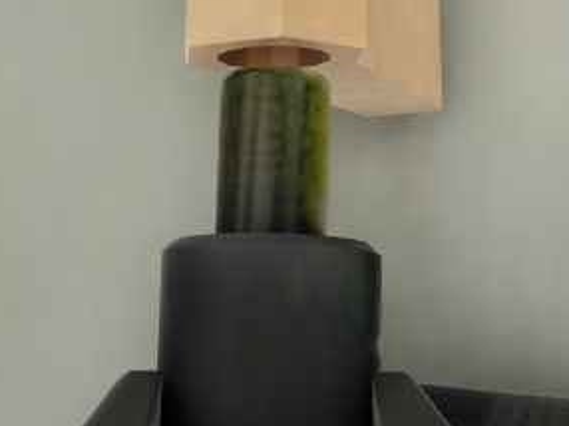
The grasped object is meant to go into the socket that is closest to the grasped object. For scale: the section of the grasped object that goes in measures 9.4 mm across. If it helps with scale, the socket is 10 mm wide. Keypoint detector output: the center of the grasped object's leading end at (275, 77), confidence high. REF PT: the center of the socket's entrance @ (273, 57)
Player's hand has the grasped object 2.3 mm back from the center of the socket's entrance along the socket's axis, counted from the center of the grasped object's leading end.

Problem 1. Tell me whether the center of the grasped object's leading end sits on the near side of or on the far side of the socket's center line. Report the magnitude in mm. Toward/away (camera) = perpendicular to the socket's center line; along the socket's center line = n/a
near side, 3.2 mm
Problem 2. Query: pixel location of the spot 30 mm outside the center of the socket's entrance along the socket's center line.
(275, 420)
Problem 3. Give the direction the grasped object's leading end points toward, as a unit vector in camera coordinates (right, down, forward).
[0.02, -0.95, 0.30]
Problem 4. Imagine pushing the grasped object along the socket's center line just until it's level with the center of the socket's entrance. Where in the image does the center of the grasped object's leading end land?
(275, 50)
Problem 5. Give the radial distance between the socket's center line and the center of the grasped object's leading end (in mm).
3.2 mm
